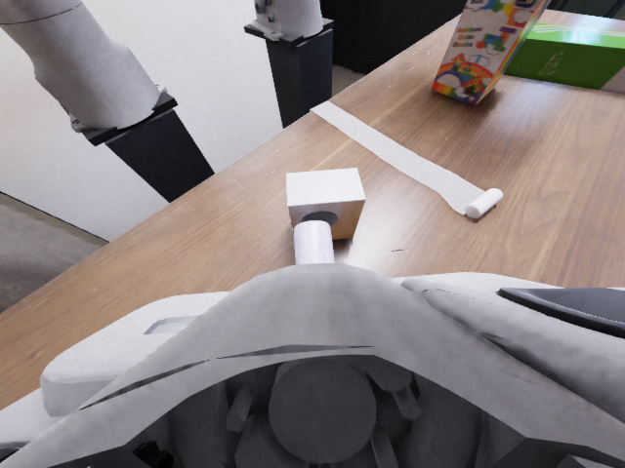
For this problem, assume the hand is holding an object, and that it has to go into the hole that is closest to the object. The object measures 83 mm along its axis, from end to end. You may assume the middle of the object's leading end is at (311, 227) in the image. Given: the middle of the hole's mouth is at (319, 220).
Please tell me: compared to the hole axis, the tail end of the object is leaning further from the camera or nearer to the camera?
Further
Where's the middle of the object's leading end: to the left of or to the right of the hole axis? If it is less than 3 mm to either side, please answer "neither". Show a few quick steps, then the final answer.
Leading end at (311, 227), hole at (319, 220)
Gap along the axis ≈ 9.6 mm
Pushed straight in, it lands at (311, 219)
Its miss has a component of 8.4 px to the left
Scale that way ≈ 1.0 px/mm
Offset = 8.4 / 1.0 = 8.4 mm
Answer: Left
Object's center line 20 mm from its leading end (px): (313, 246)
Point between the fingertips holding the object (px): (317, 287)
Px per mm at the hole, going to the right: 1.0
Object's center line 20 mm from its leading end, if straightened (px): (313, 245)
